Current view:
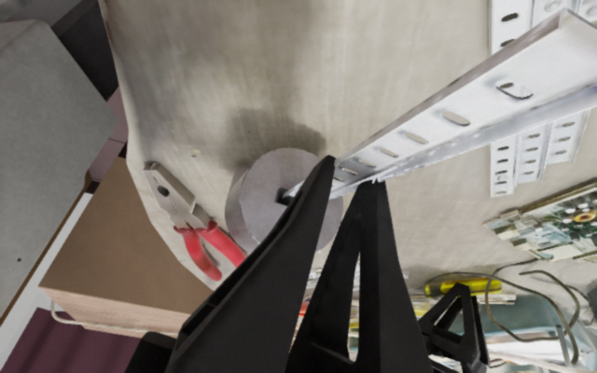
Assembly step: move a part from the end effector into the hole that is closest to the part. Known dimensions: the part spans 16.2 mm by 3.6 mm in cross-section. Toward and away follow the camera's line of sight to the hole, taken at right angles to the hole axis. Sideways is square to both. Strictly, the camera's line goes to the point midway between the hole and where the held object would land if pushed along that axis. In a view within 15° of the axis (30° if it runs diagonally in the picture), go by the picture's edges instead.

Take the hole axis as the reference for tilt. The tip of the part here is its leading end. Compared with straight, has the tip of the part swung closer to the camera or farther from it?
farther
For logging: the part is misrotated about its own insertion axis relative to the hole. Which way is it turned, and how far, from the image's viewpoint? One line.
clockwise 4.0 degrees
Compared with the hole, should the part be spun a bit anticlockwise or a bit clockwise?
anticlockwise
